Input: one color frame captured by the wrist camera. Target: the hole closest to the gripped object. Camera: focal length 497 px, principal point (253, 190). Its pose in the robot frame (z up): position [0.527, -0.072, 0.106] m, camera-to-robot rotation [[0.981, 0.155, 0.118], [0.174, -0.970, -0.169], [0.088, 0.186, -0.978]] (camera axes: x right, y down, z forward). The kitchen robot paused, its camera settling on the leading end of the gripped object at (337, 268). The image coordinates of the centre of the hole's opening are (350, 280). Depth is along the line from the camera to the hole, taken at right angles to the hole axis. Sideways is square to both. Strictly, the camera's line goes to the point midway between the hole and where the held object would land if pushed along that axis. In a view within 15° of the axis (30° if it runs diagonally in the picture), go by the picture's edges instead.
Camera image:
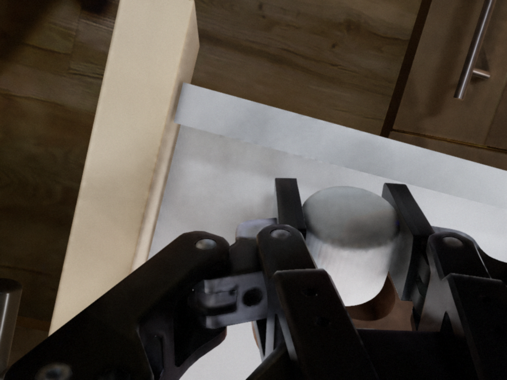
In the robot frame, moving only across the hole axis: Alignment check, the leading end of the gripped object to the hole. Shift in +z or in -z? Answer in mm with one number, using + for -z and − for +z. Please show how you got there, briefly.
Move right ≈ 5.6 mm, along [0.88, -0.27, 0.39]
Move away from the camera ≈ 3.5 mm, along [0.47, 0.36, -0.81]
z: 5.6 × 0.39 + 3.5 × -0.81 = -0.7 mm
Answer: 0.7
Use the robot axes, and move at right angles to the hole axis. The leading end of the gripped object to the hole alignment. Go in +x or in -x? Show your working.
Move right ≈ 5.6 mm, along [0.88, -0.27, 0.39]
Move away from the camera ≈ 3.5 mm, along [0.47, 0.36, -0.81]
x: 5.6 × 0.88 + 3.5 × 0.47 = 6.6 mm
Answer: +x
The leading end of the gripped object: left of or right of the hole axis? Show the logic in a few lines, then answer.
Leading end at (337, 268), hole at (350, 280)
Gap along the axis ≈ 4.5 mm
Pushed straight in, it lands at (332, 277)
Its miss has a component of 17.1 px left
Scale that way ≈ 3.09 px/mm
Offset = 17.1 / 3.09 = 5.5 mm
Answer: left
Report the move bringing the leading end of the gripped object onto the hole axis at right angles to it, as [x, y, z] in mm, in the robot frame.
[6.5, -0.2, -0.6]
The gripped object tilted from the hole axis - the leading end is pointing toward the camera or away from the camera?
away
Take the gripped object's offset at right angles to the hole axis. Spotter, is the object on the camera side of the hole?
Yes
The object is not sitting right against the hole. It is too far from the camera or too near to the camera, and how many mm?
Too near to the camera, by 3.5 mm.
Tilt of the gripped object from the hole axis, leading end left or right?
right
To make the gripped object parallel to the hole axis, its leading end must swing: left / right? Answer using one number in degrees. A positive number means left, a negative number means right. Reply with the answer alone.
12
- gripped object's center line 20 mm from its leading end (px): (346, 222)
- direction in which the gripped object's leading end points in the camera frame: [-0.03, 0.80, 0.60]
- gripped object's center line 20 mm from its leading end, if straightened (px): (361, 223)
